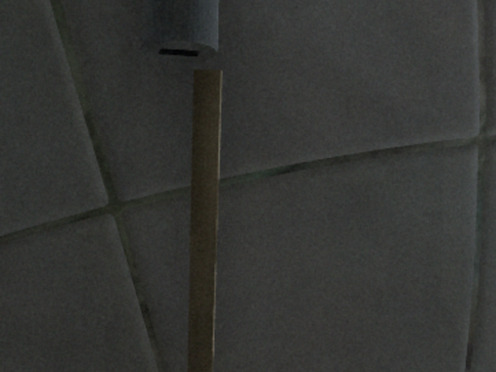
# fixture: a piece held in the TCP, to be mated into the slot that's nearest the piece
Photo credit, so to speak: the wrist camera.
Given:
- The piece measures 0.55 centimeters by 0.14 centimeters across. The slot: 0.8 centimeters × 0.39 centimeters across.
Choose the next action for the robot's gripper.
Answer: Tilt the piece's rear end 12 degrees towards the camera, pivoting on its leading end. Turn it 25 degrees clockwise, as seen from its rear end. Shift the piece 6 mm left. Then guide it straight in.
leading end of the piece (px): (207, 69)
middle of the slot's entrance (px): (179, 52)
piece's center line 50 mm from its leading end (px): (201, 310)
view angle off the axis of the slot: 72 degrees

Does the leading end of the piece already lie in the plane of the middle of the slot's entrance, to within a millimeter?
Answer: no
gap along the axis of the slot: 4 mm
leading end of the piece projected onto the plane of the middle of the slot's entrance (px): (208, 51)
